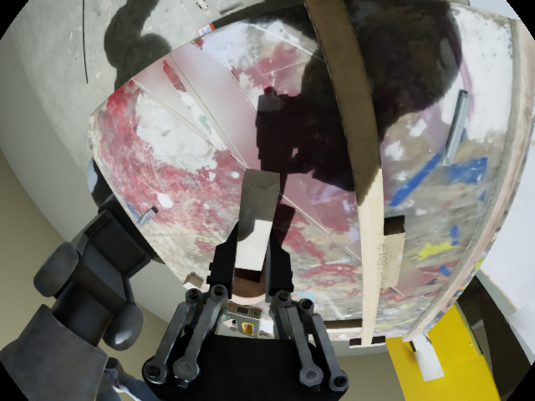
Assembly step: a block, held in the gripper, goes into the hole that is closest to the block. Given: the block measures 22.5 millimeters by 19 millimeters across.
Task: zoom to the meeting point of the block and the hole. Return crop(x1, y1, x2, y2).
crop(190, 190, 320, 320)
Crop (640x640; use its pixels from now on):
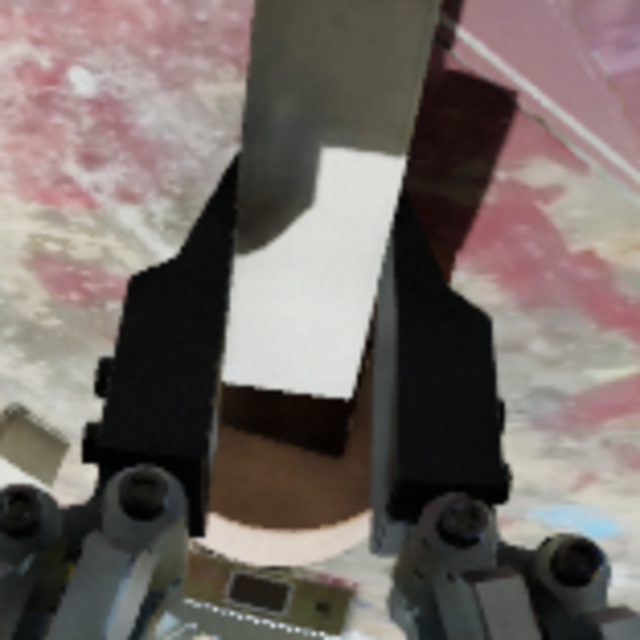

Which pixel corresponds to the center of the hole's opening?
(285, 379)

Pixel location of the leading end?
(292, 348)

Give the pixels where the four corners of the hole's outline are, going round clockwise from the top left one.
(232, 301), (373, 342), (341, 459), (193, 415)

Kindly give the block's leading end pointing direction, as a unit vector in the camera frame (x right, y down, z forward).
[-0.15, 0.79, 0.59]

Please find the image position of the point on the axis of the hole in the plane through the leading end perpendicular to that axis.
(286, 371)

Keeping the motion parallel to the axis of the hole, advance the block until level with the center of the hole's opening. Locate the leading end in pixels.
(290, 356)

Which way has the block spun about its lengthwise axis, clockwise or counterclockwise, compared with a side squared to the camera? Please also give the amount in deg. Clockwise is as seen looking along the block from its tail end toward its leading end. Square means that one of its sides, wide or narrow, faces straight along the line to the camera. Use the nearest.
Counterclockwise, 1°

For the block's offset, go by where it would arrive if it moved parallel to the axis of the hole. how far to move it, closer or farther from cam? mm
closer, 4.5 mm

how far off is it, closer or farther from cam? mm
farther, 4.5 mm

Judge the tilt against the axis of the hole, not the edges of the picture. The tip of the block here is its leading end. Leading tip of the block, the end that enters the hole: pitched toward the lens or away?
Toward the lens

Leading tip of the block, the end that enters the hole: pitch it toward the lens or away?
Away

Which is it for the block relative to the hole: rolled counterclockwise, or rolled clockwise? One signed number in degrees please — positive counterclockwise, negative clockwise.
+9

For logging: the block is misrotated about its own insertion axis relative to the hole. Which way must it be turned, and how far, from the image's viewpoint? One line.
clockwise 9 degrees
